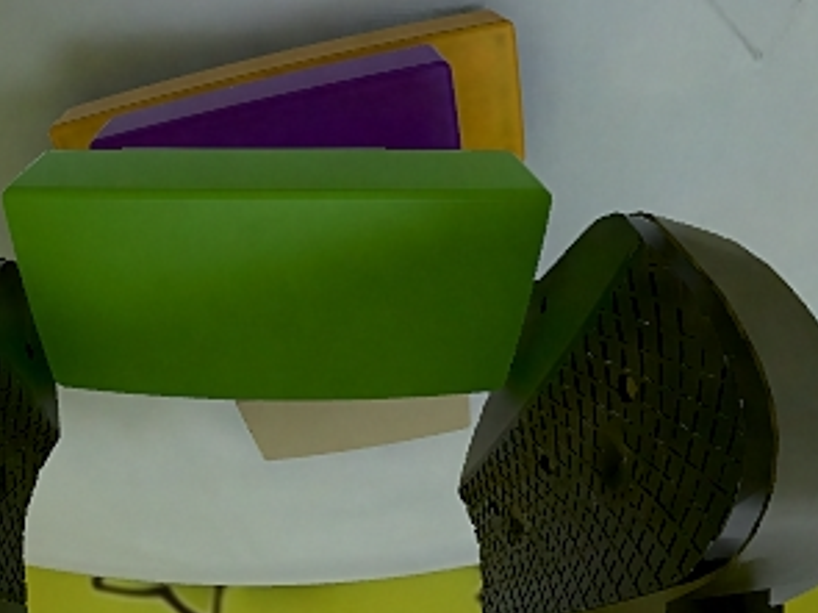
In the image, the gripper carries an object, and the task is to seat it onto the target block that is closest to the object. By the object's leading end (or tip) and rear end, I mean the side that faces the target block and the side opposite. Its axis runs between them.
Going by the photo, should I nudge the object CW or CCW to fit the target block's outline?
Nudge it 13° CCW.
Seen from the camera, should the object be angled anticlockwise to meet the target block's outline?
Yes
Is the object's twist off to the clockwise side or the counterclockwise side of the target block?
clockwise
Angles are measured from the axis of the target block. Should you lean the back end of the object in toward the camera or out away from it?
away
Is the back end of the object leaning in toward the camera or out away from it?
toward
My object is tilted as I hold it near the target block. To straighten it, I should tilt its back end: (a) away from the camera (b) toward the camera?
a
